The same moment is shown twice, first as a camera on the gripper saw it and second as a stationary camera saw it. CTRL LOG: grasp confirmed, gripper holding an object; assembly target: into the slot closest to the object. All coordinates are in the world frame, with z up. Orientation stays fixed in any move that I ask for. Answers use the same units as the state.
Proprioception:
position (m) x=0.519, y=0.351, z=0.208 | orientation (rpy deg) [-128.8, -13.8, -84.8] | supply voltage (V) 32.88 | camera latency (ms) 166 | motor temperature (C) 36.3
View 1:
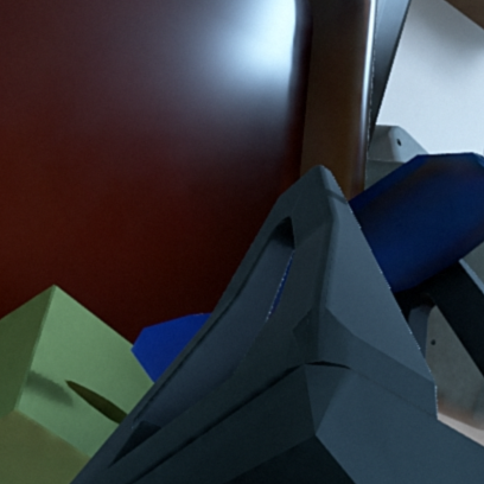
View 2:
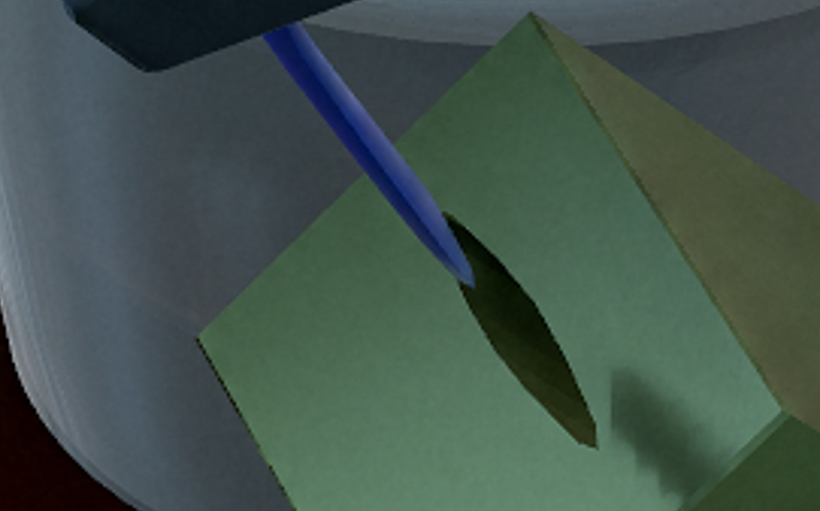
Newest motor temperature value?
36.3 C
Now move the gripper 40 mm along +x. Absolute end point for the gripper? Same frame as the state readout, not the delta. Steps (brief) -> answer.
Now at x=0.519, y=0.351, z=0.208
Move by x=0.040, y=0.000, z=0.000
x: 0.519 + 0.040 = 0.559
y: 0.351 + 0.000 = 0.351
z: 0.208 + 0.000 = 0.208
Answer: x=0.559, y=0.351, z=0.208
